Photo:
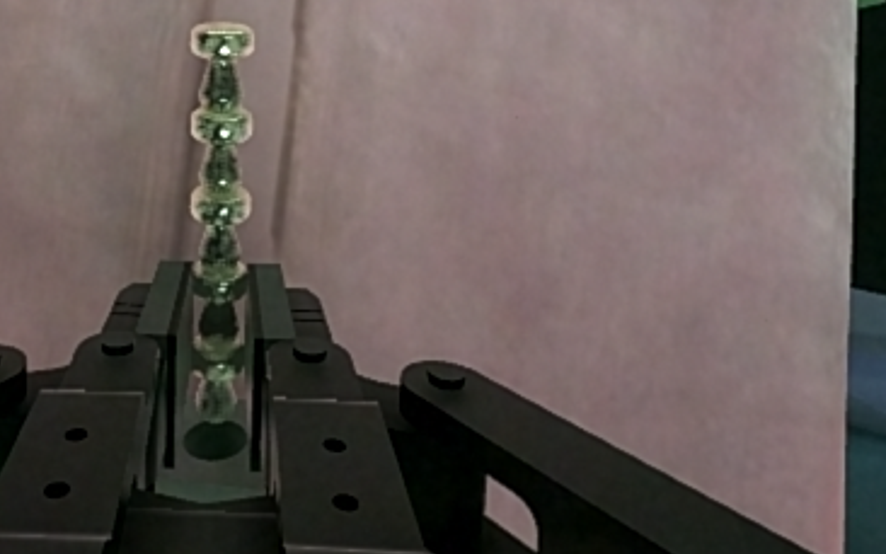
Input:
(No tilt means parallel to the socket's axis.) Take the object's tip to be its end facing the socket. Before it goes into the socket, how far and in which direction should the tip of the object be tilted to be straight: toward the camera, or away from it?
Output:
4° toward the camera
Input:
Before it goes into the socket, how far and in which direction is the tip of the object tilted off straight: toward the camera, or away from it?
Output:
4° away from the camera
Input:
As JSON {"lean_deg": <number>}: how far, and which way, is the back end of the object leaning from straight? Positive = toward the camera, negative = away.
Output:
{"lean_deg": 4}
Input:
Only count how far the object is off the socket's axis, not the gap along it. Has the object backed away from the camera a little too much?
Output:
Yes
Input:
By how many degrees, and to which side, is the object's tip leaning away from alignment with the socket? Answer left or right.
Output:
5 degrees, left
